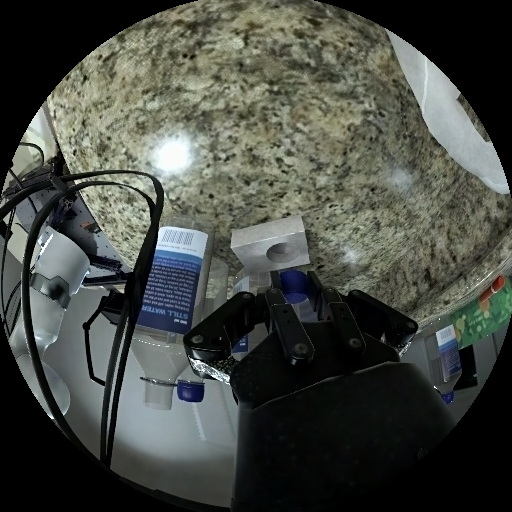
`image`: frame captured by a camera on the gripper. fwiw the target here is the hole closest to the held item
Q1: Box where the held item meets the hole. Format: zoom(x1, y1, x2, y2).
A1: zoom(240, 210, 360, 330)
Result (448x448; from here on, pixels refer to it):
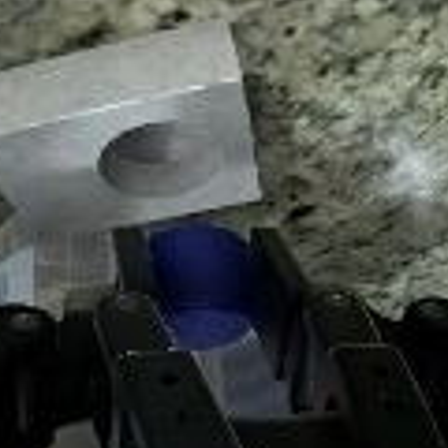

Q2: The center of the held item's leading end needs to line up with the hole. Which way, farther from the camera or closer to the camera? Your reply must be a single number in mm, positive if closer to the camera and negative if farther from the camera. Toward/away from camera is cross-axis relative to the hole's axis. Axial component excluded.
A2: -4

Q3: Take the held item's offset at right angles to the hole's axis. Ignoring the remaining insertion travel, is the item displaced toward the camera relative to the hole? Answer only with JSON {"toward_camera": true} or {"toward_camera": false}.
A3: {"toward_camera": true}

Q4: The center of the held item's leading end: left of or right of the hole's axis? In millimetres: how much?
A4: right, 5 mm

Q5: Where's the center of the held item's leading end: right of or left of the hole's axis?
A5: right

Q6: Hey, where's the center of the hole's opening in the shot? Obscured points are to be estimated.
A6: x=161, y=162

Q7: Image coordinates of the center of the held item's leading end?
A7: x=191, y=253

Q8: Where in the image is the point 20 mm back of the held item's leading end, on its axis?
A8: x=197, y=324

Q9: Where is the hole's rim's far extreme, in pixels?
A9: x=166, y=198

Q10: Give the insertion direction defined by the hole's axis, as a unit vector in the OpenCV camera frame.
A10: [0.00, -0.80, 0.60]

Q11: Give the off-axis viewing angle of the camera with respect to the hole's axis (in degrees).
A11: 53 degrees

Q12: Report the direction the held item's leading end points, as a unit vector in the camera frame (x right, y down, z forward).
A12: [0.03, -0.80, 0.61]

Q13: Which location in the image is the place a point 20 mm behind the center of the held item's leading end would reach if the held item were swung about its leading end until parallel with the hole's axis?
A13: x=199, y=325

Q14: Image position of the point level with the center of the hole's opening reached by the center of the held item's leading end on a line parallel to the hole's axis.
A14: x=178, y=152
